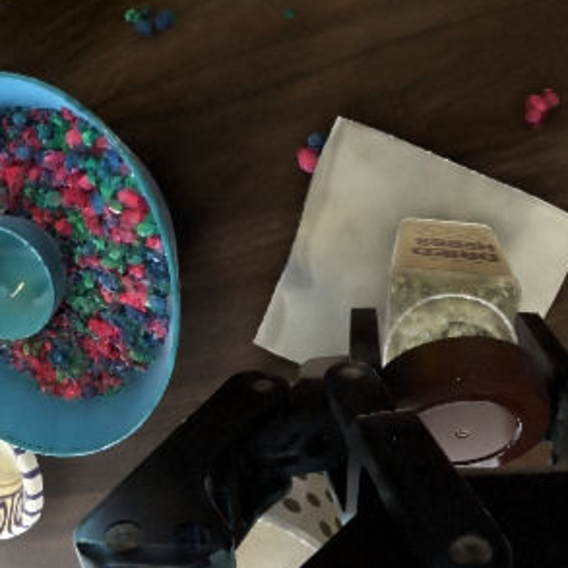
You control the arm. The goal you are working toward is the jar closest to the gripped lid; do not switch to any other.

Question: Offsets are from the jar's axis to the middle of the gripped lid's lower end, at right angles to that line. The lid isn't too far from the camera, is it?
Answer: No, it isn't.
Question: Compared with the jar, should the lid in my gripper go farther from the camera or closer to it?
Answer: It should go farther from the camera.
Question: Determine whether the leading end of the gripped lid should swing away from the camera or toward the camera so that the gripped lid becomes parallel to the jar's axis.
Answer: Away
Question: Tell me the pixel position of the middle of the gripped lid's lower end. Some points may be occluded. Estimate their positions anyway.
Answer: (457, 393)
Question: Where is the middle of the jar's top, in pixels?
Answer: (453, 374)
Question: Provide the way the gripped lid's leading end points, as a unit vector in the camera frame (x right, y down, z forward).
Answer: [0.03, -0.70, 0.71]
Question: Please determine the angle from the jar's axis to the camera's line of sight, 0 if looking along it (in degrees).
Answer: 27.9°
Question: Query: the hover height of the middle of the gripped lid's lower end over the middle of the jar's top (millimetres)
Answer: 12.0 mm
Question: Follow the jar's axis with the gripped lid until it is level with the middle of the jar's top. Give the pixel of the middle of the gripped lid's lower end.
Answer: (455, 371)
